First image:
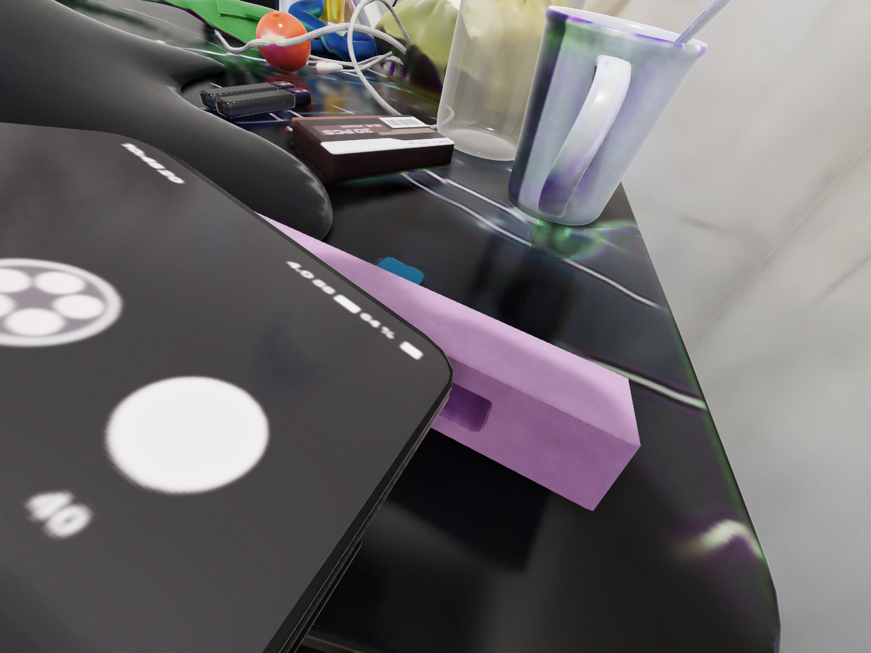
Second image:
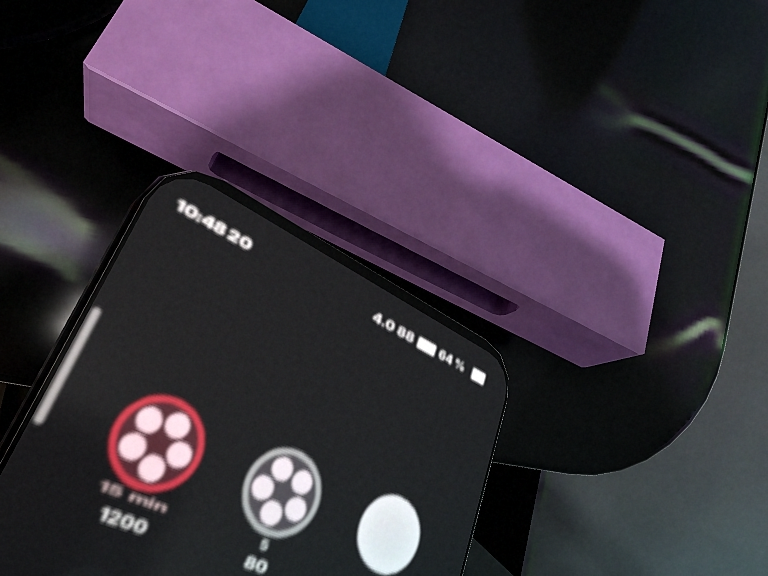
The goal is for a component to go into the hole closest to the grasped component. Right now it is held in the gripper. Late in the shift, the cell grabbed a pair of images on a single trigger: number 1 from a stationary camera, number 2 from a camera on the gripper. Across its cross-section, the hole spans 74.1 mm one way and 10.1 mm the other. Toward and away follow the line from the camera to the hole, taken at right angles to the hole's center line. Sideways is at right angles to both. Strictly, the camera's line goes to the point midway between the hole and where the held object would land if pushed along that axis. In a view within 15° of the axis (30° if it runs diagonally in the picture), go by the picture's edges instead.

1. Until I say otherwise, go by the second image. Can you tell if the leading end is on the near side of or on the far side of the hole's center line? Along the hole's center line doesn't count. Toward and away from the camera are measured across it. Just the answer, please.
Near side
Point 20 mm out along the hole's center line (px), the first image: x=296, y=389
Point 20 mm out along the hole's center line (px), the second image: x=338, y=324
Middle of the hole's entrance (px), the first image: x=349, y=351
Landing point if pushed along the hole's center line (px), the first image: x=349, y=247
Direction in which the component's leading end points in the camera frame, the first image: [0.34, -0.33, 0.88]
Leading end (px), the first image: x=296, y=262
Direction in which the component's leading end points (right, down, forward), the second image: [0.31, -0.87, 0.38]
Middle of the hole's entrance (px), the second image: x=370, y=241
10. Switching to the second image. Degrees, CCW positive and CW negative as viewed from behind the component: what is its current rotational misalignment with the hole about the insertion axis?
-12°
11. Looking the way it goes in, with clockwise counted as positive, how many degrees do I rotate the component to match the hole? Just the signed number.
-12
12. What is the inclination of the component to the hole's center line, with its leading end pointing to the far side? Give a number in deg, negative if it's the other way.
0
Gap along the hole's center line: 18.0 mm
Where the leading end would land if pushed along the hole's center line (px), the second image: x=391, y=183
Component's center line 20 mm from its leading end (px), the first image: x=202, y=289
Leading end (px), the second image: x=358, y=268
